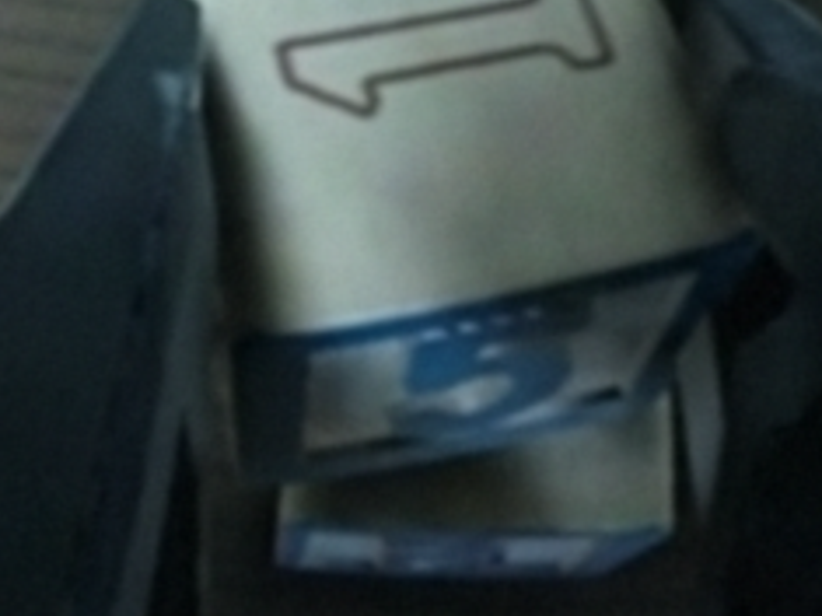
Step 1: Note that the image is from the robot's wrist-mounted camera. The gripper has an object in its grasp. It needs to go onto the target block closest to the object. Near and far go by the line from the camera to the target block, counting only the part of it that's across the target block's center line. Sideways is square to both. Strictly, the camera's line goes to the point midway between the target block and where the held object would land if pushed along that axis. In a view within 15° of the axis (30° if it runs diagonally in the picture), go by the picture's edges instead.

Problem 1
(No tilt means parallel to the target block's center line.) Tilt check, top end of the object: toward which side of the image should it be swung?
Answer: Right

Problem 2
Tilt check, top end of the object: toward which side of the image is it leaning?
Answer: Left

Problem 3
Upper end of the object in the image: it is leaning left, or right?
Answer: left

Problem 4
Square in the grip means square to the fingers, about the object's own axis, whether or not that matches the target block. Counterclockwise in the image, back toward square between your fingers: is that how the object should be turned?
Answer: No

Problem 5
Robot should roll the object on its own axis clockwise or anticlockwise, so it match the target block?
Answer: clockwise

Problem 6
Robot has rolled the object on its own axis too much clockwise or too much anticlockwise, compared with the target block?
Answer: anticlockwise

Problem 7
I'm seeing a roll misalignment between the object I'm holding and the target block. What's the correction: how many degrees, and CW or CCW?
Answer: 15° CW

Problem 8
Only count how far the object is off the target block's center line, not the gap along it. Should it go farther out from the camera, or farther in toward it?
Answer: Farther in toward the camera, 1 mm.

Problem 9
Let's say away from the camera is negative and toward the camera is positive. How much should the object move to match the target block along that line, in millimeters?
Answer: +1 mm

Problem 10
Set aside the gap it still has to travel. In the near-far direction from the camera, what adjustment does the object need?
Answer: Move it nearer the camera.

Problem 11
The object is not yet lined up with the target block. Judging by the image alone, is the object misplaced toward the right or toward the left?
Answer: Toward the left

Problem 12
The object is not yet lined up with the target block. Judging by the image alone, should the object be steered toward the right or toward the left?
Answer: Toward the right

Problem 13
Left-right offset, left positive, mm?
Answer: 8 mm

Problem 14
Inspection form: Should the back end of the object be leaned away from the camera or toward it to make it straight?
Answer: The back end should be leaned 6° toward the camera.

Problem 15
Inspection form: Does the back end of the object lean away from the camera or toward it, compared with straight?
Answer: The back end leans 6° away from the camera.

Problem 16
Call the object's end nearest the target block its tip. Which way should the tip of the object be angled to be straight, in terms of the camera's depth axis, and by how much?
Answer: Away from the camera, 6°
